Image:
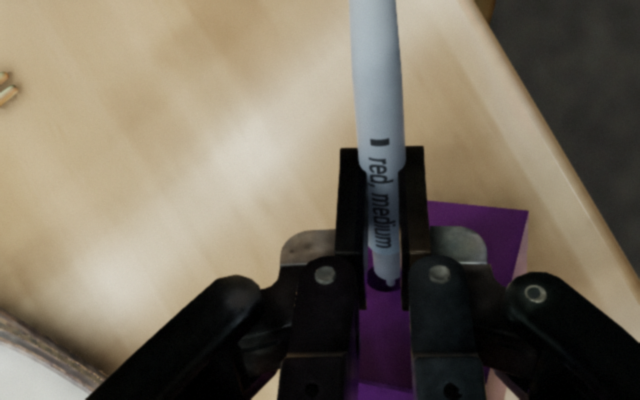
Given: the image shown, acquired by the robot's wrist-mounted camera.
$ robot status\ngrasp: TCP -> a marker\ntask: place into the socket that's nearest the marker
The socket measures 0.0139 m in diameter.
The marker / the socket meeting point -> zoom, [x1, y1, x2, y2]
[290, 150, 480, 340]
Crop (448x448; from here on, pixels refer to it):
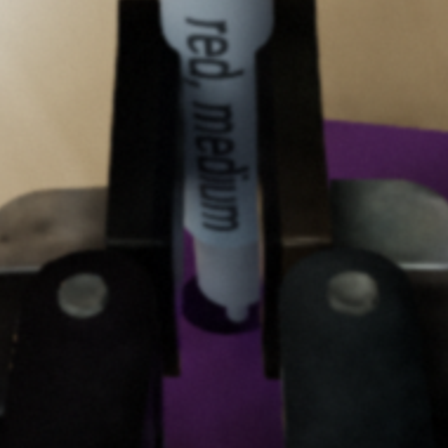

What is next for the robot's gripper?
Tilt the marker's back end 15° farther from the camera, pivoting on its leading end. Shift the marker 4.1 mm farther from the camera. Then slide it straight in.

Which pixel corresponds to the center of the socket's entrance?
(232, 298)

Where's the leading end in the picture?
(237, 317)

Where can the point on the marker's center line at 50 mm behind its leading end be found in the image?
(220, 46)

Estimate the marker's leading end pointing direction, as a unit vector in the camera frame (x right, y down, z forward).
[0.11, 0.66, 0.75]

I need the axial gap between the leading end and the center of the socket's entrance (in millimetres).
0.2 mm

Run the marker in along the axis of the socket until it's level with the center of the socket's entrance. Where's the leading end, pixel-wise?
(238, 318)

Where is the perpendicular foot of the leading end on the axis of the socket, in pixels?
(232, 296)
